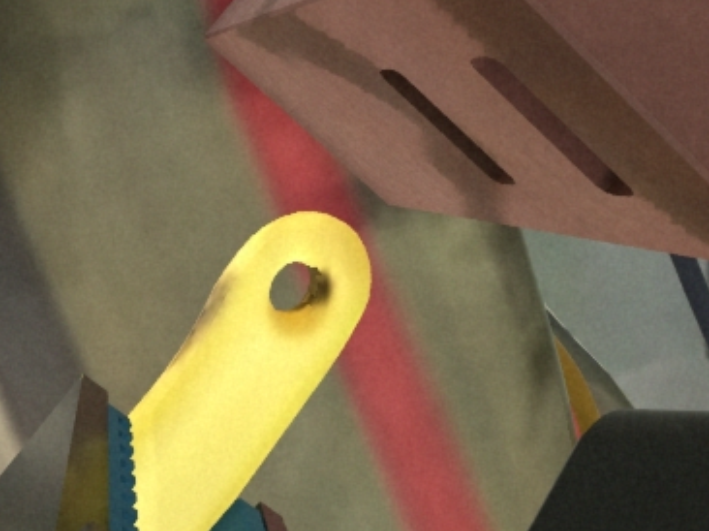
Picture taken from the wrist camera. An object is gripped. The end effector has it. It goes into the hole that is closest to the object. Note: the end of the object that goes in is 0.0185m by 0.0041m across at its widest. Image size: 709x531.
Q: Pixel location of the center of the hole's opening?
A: (447, 128)
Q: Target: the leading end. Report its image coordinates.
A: (345, 224)
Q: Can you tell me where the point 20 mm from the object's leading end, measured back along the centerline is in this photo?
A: (249, 362)
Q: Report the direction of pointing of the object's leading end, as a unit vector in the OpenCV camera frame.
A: [0.57, -0.82, 0.03]
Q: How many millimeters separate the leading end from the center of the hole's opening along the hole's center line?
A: 17 mm
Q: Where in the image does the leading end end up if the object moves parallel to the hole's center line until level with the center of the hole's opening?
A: (435, 113)
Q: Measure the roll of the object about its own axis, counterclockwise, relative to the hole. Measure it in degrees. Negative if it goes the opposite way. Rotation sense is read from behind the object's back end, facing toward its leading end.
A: -15.7
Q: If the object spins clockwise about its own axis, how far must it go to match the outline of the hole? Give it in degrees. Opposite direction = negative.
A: -15.7
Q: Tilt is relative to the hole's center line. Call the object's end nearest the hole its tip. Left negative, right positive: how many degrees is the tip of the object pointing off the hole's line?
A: -3.9°
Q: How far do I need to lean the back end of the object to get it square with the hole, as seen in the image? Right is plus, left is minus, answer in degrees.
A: -3.9°
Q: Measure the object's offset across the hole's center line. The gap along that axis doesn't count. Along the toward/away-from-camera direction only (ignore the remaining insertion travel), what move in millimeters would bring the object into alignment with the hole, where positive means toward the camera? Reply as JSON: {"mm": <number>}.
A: {"mm": -2}
